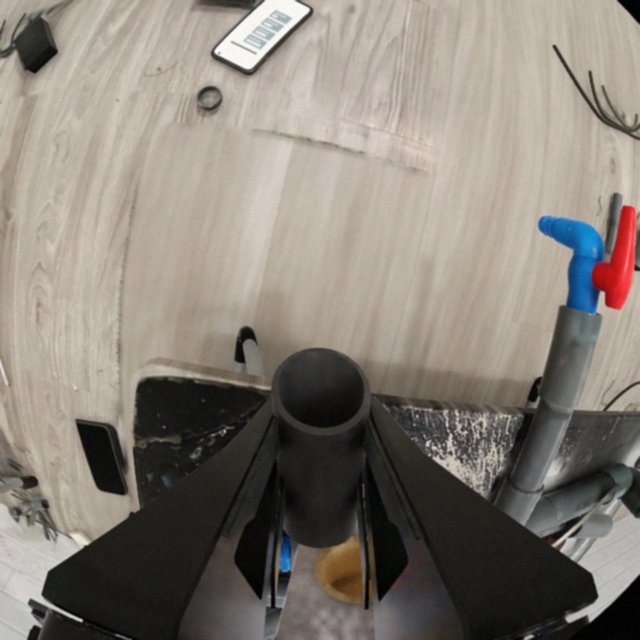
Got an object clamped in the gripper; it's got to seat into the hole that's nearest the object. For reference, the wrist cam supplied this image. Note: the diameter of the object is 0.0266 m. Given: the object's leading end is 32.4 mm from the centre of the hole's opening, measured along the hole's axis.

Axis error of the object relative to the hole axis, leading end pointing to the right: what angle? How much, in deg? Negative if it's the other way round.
-1
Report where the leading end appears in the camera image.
[319, 519]
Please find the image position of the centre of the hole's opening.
[358, 567]
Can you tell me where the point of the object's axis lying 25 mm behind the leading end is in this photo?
[320, 467]
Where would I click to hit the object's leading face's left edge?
[282, 516]
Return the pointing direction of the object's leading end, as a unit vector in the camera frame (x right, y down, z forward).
[-0.01, 0.97, 0.24]
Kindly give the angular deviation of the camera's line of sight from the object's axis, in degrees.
41
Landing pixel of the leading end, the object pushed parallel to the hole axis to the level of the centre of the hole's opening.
[320, 567]
